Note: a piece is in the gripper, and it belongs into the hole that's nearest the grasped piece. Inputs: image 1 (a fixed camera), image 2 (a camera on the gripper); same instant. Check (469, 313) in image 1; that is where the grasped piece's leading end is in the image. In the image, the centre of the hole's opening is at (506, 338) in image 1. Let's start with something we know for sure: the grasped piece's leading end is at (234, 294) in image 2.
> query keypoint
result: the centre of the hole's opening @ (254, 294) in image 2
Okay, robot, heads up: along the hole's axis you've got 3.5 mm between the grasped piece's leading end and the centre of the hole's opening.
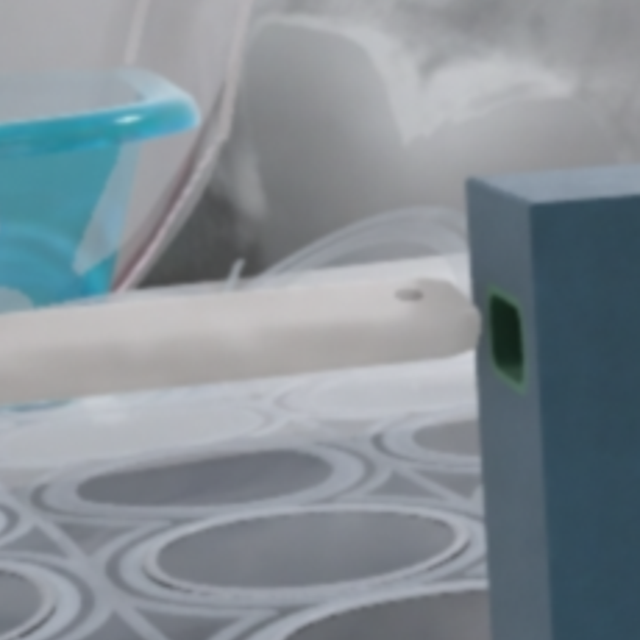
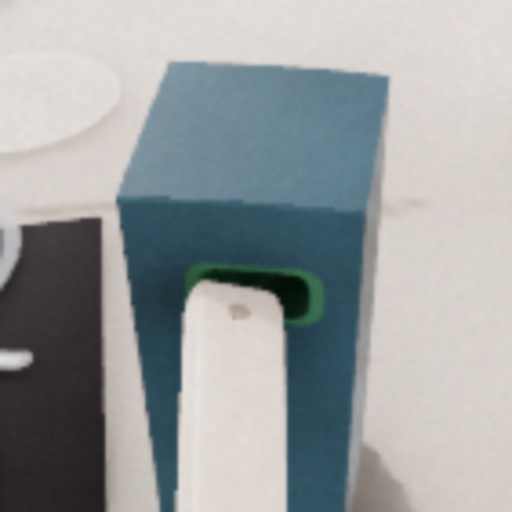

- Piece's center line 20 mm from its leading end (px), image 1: (289, 331)
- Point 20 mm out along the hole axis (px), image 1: (321, 356)
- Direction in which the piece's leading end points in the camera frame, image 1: [0.92, -0.08, 0.38]
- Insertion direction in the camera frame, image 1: [0.97, -0.08, 0.24]
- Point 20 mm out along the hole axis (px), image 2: (230, 393)
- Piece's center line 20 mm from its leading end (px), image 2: (233, 395)
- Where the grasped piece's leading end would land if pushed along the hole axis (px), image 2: (238, 278)
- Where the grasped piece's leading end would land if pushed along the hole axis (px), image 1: (500, 310)
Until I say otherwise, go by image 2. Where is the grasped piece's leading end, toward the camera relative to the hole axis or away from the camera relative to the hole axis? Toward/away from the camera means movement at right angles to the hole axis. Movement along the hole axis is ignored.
Toward
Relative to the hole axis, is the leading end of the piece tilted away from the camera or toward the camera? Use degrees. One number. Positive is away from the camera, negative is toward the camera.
3
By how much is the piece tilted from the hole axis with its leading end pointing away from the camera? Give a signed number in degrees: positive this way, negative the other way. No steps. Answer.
3
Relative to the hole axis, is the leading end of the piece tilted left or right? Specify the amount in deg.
8 deg left
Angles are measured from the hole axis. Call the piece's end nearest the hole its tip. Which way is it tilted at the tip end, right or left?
left
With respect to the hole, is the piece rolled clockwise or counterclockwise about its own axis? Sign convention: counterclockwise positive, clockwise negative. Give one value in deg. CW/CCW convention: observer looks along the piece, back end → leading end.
-15
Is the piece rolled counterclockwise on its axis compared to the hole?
No
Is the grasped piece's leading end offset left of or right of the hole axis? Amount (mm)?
2 mm left
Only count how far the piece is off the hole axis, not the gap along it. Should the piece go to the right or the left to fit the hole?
It should go to the right.
